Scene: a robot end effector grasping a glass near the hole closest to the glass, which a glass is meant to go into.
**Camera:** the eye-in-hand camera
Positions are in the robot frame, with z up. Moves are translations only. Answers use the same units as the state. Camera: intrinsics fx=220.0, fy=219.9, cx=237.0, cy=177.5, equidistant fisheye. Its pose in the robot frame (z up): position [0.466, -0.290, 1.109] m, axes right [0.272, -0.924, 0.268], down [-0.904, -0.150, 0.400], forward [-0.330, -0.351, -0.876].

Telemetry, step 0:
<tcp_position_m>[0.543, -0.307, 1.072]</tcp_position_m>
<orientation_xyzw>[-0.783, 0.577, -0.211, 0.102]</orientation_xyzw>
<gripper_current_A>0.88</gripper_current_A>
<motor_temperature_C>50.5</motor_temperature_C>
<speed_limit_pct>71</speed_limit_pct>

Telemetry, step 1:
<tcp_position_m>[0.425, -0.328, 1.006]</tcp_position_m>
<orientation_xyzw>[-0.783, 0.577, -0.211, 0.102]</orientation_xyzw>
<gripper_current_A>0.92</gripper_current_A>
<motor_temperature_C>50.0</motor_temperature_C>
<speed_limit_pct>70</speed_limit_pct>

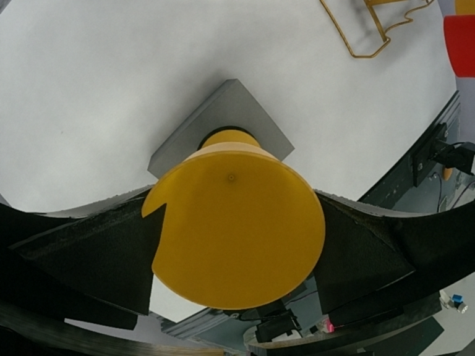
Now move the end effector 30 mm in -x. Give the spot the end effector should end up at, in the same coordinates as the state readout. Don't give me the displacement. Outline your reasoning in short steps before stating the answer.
Now at [0.425, -0.328, 1.006]
Move by [-0.030, 0.000, 0.000]
x: 0.425 - 0.030 = 0.395
y: -0.328 + 0.000 = -0.328
z: 1.006 + 0.000 = 1.006
Answer: [0.395, -0.328, 1.006]
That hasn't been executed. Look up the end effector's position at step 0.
[0.543, -0.307, 1.072]
